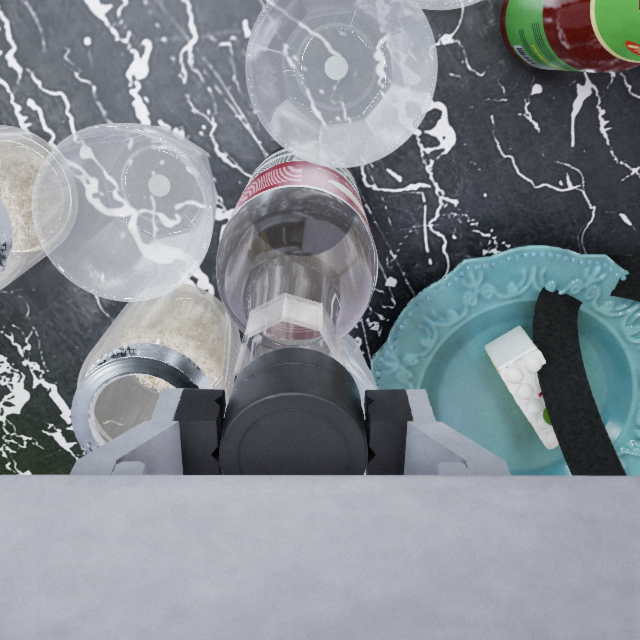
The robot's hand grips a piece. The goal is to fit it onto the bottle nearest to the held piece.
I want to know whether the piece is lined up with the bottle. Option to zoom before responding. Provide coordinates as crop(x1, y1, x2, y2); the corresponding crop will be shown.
crop(150, 290, 370, 510)
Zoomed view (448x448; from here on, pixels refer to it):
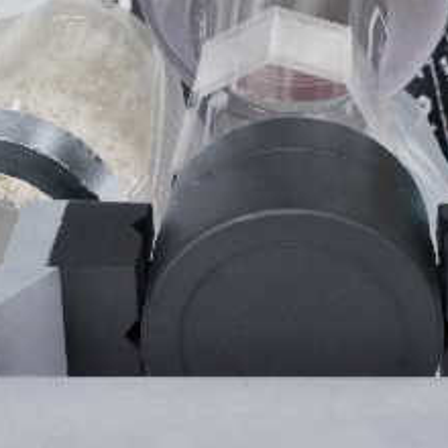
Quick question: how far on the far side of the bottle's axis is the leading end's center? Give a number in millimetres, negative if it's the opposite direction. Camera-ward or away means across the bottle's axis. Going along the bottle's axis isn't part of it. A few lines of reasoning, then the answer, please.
Leading end at [295, 235], bottle at [281, 156]
Gap along the axis ≈ 14.4 mm
Pushed straight on, it lands at [298, 186]
Its miss has a component of 28.6 px away from the camera
Scale that way ≈ 6.9 px/mm
Offset = 28.6 / 6.9 = 4.1 mm
Answer: +4.1
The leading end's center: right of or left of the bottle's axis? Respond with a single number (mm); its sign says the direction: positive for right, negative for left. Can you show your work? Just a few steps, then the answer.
Leading end at [295, 235], bottle at [281, 156]
Gap along the axis ≈ 14.4 mm
Pushed straight on, it lands at [298, 186]
Its miss has a component of 18.8 px right
Scale that way ≈ 7.55 px/mm
Offset = 18.8 / 7.55 = 2.5 mm
Answer: +2.5
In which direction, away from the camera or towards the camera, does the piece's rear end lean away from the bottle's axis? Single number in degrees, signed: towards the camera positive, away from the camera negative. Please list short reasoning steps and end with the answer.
Leading end at [295, 235]
20 mm back along its center line: [292, 326]
If it were straight, that would be at [291, 316]
The difference has a component of 10.0 px away from the camera
At about 7.9 px/mm, that's 10.0 / 7.9 = 1.3 mm
Its rear end leans asin(1.3 / 20) = 4° that way, so its leading end points towards the camera
Answer: -4
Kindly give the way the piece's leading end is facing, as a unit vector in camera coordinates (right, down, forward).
[-0.02, -0.40, 0.92]
